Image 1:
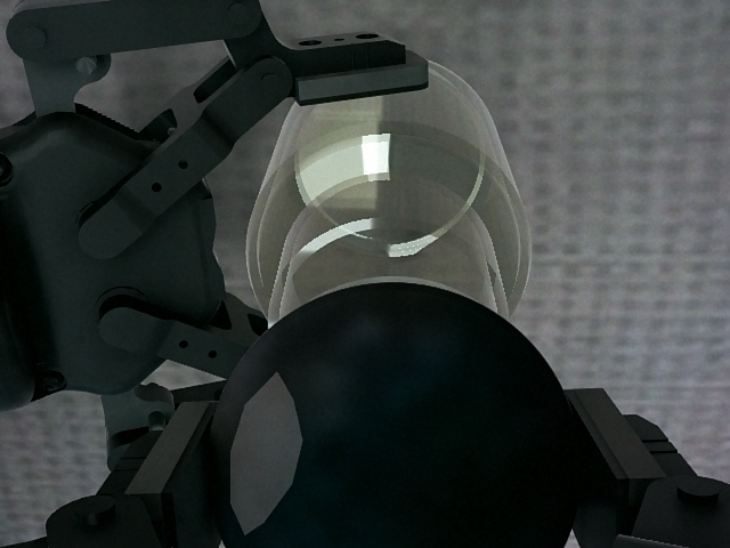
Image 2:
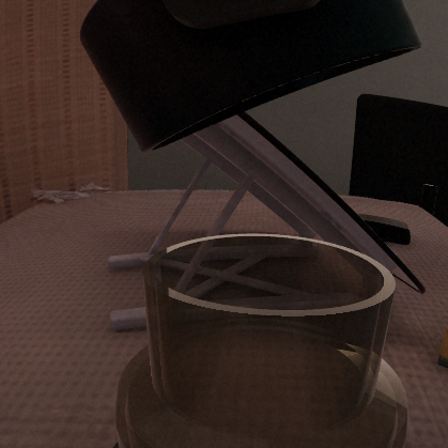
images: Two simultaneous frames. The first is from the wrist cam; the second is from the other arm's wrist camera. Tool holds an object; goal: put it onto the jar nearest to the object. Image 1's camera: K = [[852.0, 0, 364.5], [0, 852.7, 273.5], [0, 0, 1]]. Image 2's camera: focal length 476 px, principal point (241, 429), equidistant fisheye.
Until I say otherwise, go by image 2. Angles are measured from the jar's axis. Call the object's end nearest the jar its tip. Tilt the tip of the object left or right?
Left

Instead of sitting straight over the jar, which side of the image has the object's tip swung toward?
Right

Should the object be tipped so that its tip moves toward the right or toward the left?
Its tip should move toward the left.

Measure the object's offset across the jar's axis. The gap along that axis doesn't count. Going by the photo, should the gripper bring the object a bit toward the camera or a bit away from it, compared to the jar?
A bit toward the camera, 1 mm.

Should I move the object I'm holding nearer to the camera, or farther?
I should move it nearer.

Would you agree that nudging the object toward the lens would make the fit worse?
No
